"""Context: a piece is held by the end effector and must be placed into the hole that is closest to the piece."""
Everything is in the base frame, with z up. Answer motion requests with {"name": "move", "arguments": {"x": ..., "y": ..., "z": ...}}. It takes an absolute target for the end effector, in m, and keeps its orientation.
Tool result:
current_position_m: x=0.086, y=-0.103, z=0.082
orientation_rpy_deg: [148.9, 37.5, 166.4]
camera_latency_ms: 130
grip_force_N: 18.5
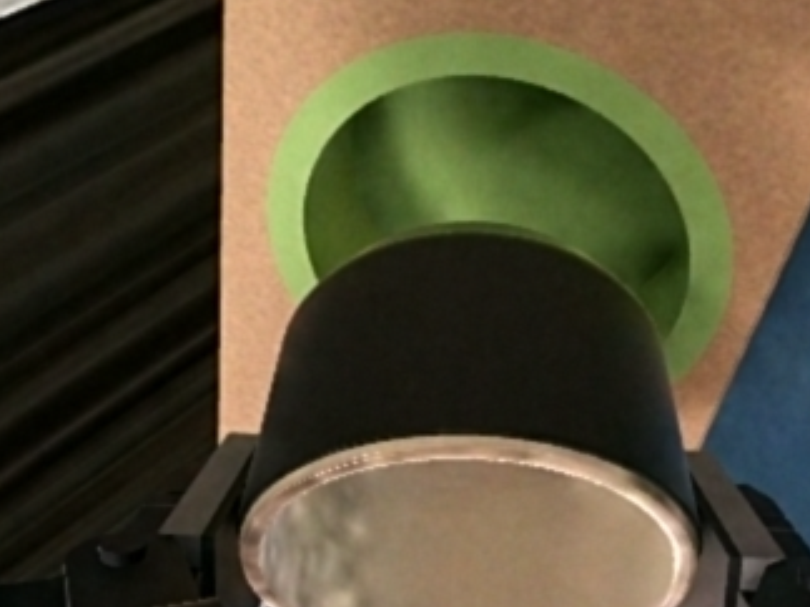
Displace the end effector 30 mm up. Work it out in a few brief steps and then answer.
Now at x=0.086, y=-0.103, z=0.082
Move by x=0.000, y=0.000, z=0.030
x: 0.086 + 0.000 = 0.086
y: -0.103 + 0.000 = -0.103
z: 0.082 + 0.030 = 0.112
Final answer: {"name": "move", "arguments": {"x": 0.086, "y": -0.103, "z": 0.112}}
